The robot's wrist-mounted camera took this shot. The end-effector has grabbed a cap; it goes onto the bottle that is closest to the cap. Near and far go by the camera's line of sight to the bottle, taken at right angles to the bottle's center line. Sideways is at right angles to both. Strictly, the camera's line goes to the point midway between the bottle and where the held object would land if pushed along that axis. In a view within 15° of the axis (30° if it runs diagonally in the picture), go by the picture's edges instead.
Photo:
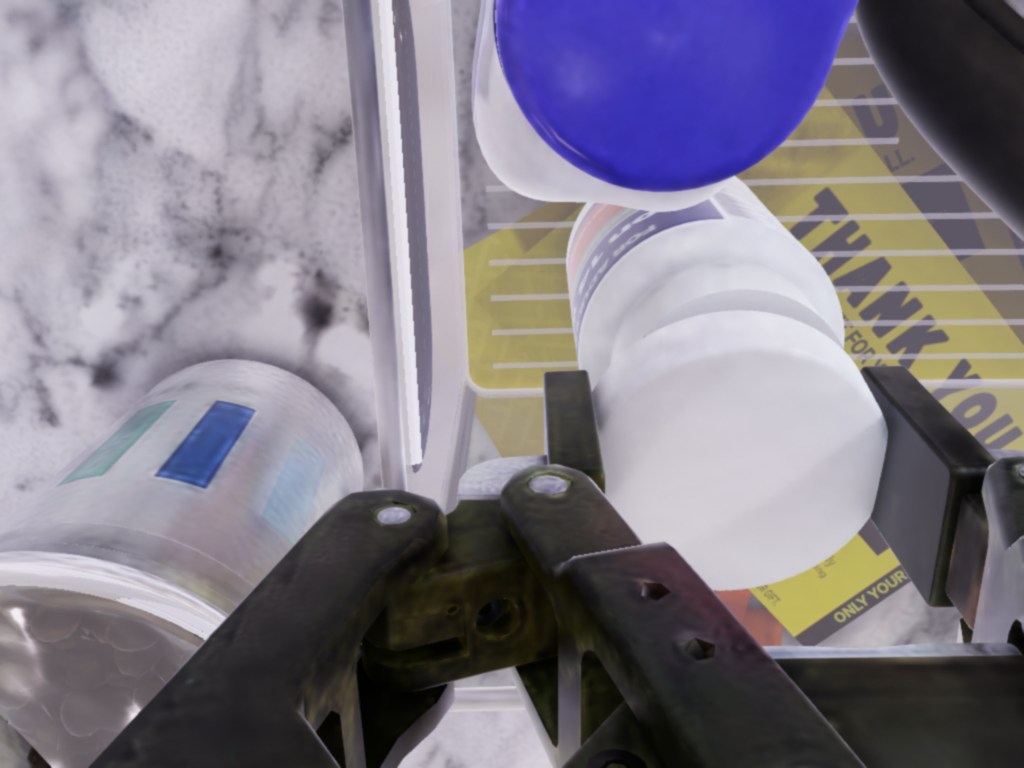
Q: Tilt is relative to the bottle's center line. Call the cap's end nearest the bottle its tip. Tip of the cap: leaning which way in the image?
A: Right

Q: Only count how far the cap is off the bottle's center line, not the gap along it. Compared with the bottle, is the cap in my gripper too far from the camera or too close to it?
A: It's too close to the camera.

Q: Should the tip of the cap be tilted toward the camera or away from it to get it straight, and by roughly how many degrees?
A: Away from the camera, 7°

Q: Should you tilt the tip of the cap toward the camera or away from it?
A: away

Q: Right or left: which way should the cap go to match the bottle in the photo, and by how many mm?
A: Right, 4.1 mm

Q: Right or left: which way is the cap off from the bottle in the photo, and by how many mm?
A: Left, 4.1 mm

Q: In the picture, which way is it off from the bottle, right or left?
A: left
